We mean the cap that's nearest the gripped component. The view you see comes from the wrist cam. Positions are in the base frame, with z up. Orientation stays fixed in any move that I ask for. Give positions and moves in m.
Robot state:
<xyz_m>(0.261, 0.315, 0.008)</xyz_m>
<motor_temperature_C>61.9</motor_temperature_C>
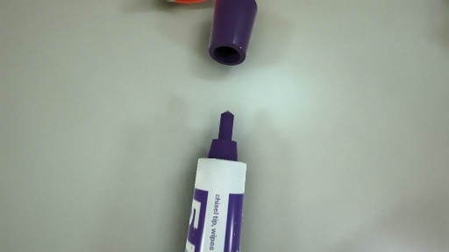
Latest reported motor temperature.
61.9 C
